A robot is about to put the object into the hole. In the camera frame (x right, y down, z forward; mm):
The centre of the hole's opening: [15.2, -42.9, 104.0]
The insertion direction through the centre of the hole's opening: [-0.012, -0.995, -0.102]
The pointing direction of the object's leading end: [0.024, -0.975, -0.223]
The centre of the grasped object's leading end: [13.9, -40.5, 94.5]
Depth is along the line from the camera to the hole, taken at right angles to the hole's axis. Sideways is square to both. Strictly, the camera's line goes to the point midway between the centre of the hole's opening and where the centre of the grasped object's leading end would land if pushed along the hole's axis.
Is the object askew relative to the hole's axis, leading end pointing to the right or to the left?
Right
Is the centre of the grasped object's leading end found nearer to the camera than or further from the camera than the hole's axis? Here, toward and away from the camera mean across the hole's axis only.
Nearer
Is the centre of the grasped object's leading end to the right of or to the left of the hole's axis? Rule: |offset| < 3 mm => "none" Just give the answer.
none
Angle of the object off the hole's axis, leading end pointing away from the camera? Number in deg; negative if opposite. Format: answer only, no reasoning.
-7
